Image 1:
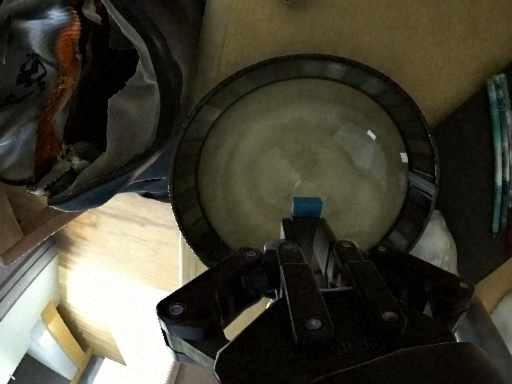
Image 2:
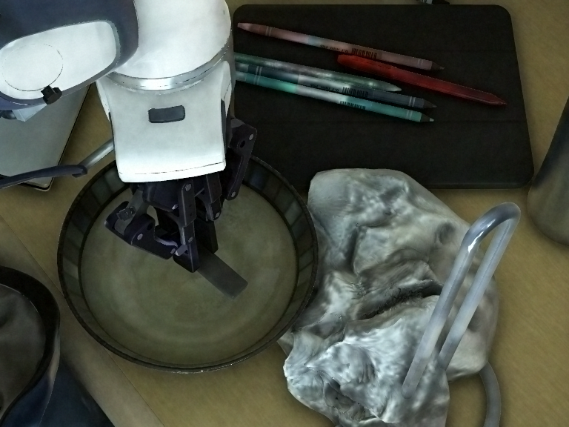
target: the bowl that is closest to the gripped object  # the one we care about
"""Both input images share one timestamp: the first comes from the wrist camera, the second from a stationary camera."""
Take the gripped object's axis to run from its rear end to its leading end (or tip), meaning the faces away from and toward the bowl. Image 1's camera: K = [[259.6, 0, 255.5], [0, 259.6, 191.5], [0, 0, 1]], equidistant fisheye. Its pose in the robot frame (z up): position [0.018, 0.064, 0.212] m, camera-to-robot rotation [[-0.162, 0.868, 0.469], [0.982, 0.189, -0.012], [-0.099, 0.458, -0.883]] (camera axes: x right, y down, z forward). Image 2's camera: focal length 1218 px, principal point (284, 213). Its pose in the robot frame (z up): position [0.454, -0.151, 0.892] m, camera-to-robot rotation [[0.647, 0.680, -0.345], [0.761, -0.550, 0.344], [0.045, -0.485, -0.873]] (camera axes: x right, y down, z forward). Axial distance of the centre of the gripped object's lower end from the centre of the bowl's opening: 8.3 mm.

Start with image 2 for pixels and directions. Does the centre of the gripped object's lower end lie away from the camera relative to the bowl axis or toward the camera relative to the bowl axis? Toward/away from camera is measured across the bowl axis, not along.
Toward
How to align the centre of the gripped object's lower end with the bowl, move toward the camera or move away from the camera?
Away
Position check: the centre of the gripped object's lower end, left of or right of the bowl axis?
Right
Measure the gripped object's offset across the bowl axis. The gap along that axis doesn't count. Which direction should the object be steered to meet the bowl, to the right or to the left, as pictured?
It should be steered to the left.
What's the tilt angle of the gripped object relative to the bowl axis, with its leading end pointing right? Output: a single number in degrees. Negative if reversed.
-5
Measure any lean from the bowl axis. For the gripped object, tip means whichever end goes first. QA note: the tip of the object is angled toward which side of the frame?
Left
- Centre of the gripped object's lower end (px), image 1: (300, 239)
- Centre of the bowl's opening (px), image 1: (308, 208)
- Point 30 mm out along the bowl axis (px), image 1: (312, 235)
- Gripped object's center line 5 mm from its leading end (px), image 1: (301, 244)
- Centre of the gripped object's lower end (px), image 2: (205, 264)
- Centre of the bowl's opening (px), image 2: (188, 249)
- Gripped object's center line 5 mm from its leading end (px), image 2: (205, 261)
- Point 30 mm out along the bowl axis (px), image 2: (187, 231)
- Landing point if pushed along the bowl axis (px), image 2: (205, 269)
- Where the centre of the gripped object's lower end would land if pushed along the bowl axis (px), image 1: (300, 232)
